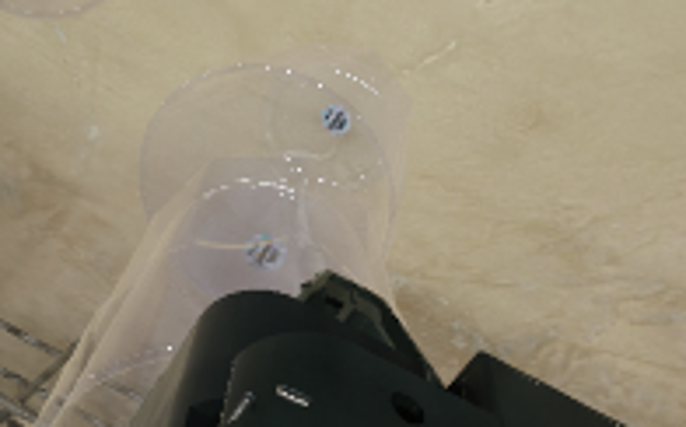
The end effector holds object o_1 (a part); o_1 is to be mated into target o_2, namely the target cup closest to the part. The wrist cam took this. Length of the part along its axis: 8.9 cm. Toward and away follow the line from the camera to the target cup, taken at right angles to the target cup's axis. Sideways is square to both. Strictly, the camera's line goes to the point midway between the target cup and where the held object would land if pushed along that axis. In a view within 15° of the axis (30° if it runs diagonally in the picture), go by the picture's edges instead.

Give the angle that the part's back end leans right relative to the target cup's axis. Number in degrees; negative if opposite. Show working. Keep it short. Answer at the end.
Leading end at (265, 246)
10 mm back along its center line: (263, 266)
If it were straight, that would be at (253, 261)
The difference has a component of 10.8 px right
At about 3.57 px/mm, that's 10.8 / 3.57 = 3.0 mm
Its back end leans asin(3.0 / 10) = 17° that way, so its leading end points left
Answer: 17
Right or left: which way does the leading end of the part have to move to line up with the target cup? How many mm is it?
9.8 mm left
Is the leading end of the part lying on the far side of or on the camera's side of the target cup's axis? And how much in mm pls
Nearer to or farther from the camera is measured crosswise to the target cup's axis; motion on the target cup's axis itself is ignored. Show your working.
Leading end at (265, 246), target cup at (261, 199)
Gap along the axis ≈ 12.2 mm
Pushed straight in, it lands at (278, 229)
Its miss has a component of 11.5 px away from the camera
Scale that way ≈ 2.84 px/mm
Offset = 11.5 / 2.84 = 4.0 mm
Answer: 4.0 mm to the far side
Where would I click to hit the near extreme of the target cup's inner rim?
(339, 106)
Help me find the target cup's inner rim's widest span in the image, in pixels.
258
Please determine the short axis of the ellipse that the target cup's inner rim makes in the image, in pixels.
223
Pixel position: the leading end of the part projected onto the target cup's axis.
(247, 215)
